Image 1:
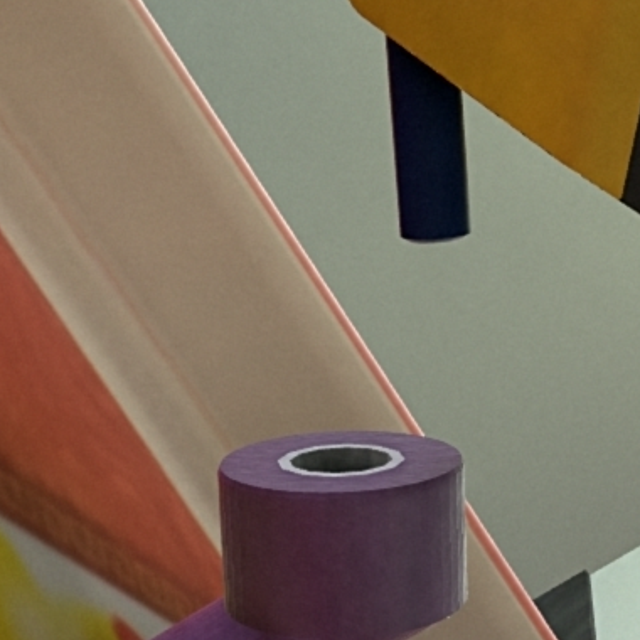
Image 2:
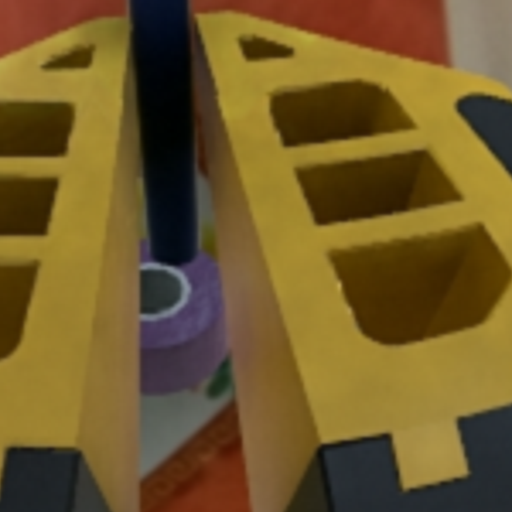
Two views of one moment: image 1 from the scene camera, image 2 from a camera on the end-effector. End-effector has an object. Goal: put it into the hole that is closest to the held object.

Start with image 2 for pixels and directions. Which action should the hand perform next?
Swing the object's tail end 3° nearer to the camera, pivoting on its leading end. Shift the object 4 mm to the left and 10 mm further from the camera. Then guide it straight in.
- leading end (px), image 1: (436, 240)
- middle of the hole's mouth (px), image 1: (341, 459)
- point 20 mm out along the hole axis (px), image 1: (333, 257)
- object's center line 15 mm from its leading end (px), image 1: (425, 84)
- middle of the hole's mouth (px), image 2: (151, 290)
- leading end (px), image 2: (174, 251)
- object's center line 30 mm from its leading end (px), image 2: (163, 75)
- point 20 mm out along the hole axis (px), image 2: (139, 209)
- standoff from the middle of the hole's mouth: 21 mm
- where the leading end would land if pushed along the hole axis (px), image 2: (183, 335)
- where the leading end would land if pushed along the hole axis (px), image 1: (441, 447)
